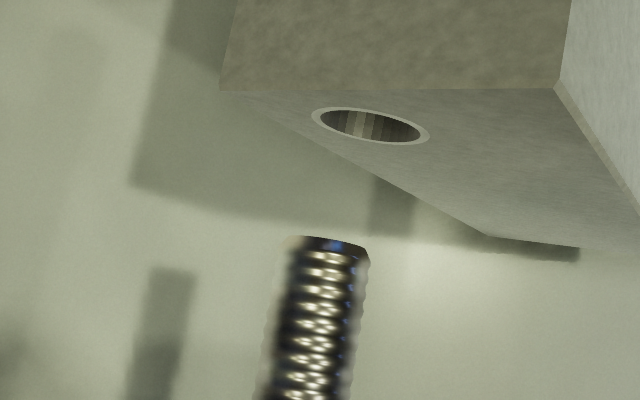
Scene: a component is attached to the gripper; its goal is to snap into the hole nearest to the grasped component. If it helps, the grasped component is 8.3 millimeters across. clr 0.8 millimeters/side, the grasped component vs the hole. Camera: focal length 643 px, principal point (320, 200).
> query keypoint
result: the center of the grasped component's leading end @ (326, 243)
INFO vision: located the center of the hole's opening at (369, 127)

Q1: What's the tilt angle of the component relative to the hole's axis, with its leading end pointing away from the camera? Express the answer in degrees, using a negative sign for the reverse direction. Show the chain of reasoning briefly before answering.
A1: Leading end at (326, 243)
10 mm back along its center line: (307, 358)
If it were straight, that would be at (303, 356)
The difference has a component of 0.7 px toward the camera
At about 1.28 px/mm, that's 0.7 / 1.28 = 0.5 mm
Its rear end leans asin(0.5 / 10) = 3° that way, so its leading end points away from the camera
So: 3

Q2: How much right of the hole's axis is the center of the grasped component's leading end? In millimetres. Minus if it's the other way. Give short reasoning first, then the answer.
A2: Leading end at (326, 243), hole at (369, 127)
Gap along the axis ≈ 12.2 mm
Pushed straight in, it lands at (353, 112)
Its miss has a component of 19.5 px left
Scale that way ≈ 10.64 px/mm
Offset = 19.5 / 10.64 = 1.8 mm
So: -1.8

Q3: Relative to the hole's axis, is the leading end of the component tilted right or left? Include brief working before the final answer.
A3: Leading end at (326, 243)
10 mm back along its center line: (307, 358)
If it were straight, that would be at (303, 356)
The difference has a component of 4.0 px right
At about 11.63 px/mm, that's 4.0 / 11.63 = 0.3 mm
Its rear end leans asin(0.3 / 10) = 2° that way, so its leading end points left
So: left

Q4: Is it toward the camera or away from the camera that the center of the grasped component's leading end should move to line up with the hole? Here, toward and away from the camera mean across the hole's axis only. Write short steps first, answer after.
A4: Leading end at (326, 243), hole at (369, 127)
Gap along the axis ≈ 12.2 mm
Pushed straight in, it lands at (353, 112)
Its miss has a component of 11.3 px toward the camera
Scale that way ≈ 2.83 px/mm
Offset = 11.3 / 2.83 = 4.0 mm
So: away
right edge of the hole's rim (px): (420, 137)
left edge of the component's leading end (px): (280, 235)
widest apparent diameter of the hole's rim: 102 px
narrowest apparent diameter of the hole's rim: 26 px
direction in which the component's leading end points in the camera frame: [0.17, -0.97, 0.19]
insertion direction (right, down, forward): [0.20, -0.97, 0.13]
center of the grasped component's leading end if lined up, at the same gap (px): (345, 250)
